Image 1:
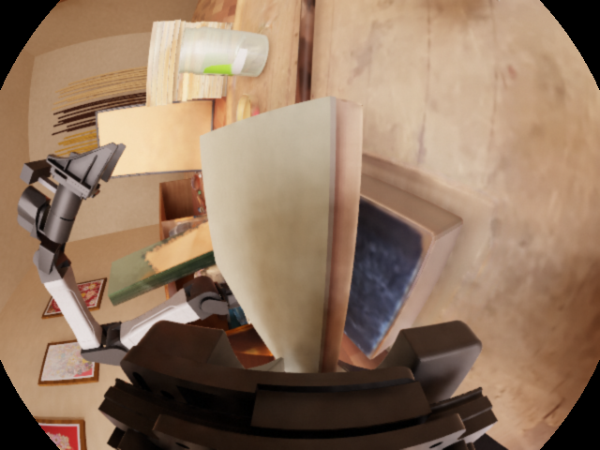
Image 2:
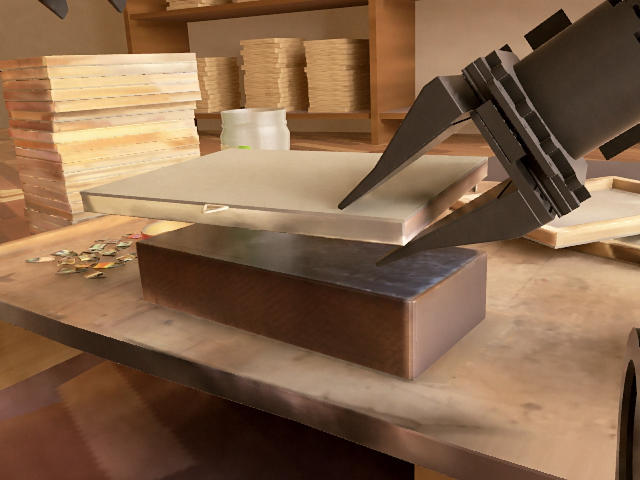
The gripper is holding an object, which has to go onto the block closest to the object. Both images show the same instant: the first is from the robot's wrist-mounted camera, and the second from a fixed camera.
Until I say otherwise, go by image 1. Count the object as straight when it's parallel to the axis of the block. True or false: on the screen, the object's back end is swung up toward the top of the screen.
False
